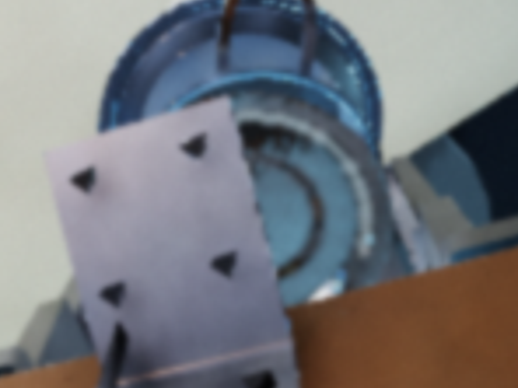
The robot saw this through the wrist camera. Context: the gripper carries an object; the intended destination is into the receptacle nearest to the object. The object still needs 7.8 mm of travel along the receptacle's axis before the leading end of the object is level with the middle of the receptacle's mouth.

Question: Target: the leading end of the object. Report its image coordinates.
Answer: (251, 219)

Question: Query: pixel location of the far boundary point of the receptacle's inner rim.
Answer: (281, 287)

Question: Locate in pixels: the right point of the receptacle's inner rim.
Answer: (374, 165)

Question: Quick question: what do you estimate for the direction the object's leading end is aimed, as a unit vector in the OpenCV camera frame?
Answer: [-0.07, -0.49, 0.87]

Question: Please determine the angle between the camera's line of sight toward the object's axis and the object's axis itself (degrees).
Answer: 27 deg

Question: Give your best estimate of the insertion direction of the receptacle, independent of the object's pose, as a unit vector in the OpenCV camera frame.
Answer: [-0.18, -0.52, 0.83]

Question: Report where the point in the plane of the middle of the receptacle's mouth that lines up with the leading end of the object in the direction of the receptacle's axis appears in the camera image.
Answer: (247, 205)

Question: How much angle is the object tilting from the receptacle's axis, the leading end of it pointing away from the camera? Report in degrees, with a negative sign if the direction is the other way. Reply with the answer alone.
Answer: 4

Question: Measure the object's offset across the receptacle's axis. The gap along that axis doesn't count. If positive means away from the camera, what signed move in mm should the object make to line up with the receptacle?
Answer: -3.0 mm

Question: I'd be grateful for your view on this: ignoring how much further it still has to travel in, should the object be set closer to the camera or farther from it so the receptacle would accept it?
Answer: closer

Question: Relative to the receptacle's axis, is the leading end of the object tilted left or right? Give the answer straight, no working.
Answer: right

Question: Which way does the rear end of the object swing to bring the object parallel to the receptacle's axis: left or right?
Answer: right
